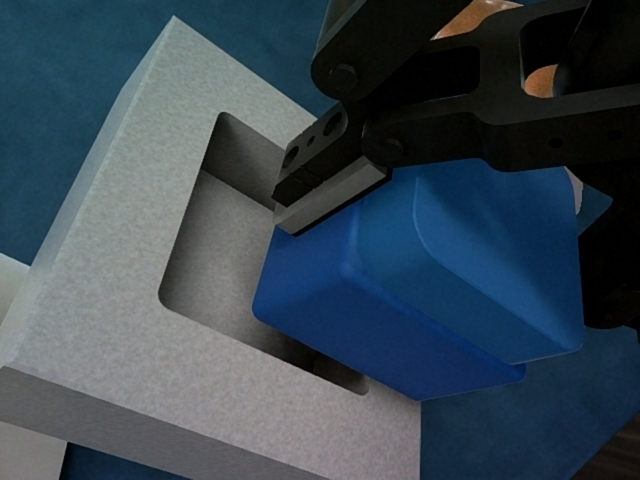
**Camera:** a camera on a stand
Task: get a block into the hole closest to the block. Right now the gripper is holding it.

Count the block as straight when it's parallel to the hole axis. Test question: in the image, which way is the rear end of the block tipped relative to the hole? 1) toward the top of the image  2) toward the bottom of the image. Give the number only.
2

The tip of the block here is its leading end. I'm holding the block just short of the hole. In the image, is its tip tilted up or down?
Up

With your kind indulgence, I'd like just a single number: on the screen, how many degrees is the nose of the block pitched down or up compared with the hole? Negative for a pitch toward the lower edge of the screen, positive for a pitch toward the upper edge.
+2.4°

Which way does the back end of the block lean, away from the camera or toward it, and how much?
Toward the camera, 3.3 degrees.

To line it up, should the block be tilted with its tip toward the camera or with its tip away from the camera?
Tilt it 3.3° with its tip toward the camera.

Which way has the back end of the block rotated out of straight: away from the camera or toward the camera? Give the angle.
Toward the camera, 3.3°

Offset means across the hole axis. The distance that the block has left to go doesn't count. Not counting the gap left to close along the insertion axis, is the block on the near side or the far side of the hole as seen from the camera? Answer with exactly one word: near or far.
far

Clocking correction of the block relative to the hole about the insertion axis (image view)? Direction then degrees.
CCW 1.7 deg

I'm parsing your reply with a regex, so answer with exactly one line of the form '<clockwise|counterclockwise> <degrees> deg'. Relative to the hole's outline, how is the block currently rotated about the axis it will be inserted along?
clockwise 1.7 deg

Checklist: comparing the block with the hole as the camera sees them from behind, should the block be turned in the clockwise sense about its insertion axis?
No

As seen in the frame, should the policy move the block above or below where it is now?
Above
